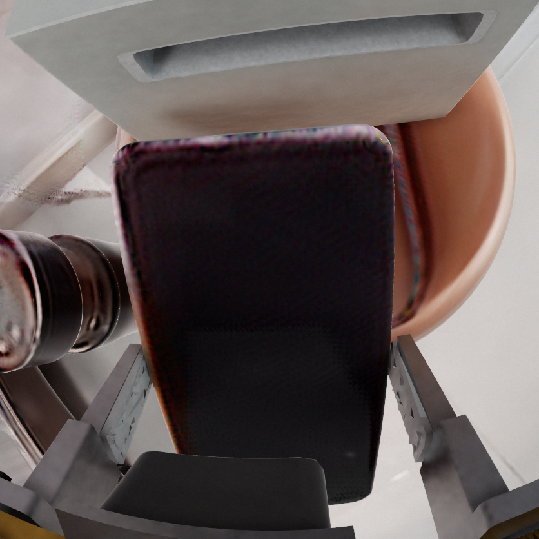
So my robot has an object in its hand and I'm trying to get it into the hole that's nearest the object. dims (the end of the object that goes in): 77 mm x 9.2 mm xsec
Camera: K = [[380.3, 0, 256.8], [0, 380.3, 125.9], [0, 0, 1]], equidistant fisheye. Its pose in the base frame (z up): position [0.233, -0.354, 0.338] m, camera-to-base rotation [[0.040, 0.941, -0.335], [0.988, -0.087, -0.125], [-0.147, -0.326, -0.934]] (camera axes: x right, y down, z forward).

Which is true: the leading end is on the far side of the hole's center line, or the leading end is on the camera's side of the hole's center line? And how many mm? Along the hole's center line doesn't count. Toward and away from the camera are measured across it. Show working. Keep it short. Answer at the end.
Leading end at [243, 132], hole at [314, 42]
Gap along the axis ≈ 12.3 mm
Pushed straight in, it lands at [240, 89]
Its miss has a component of 38.8 px away from the camera
Scale that way ≈ 1.91 px/mm
Offset = 38.8 / 1.91 = 20.3 mm
Answer: 20.3 mm to the far side

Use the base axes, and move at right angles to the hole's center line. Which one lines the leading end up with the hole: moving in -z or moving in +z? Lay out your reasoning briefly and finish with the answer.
Move right ≈ 19.5 mm, along [-0.04, 1.00, -0.05]
Move away from the camera ≈ -20.3 mm, along [0.00, -0.05, -1.00]
z: 19.5 × -0.05 + -20.3 × -1.0 = 19.3 mm
Answer: +z

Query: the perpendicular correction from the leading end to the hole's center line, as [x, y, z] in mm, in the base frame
[-0.9, 20.5, 19.2]

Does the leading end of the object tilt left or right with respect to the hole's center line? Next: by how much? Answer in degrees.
1° right

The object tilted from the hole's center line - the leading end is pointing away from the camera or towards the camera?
Towards

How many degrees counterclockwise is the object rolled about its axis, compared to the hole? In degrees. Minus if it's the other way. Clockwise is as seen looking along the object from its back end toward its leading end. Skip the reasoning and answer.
-3

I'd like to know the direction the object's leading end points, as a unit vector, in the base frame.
[-0.92, 0.01, 0.39]
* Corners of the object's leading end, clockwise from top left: [116, 144], [127, 141], [368, 120], [376, 121]
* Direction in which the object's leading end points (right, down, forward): [-0.09, -0.99, -0.05]
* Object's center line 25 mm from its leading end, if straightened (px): [251, 228]
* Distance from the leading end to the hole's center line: 28.1 mm
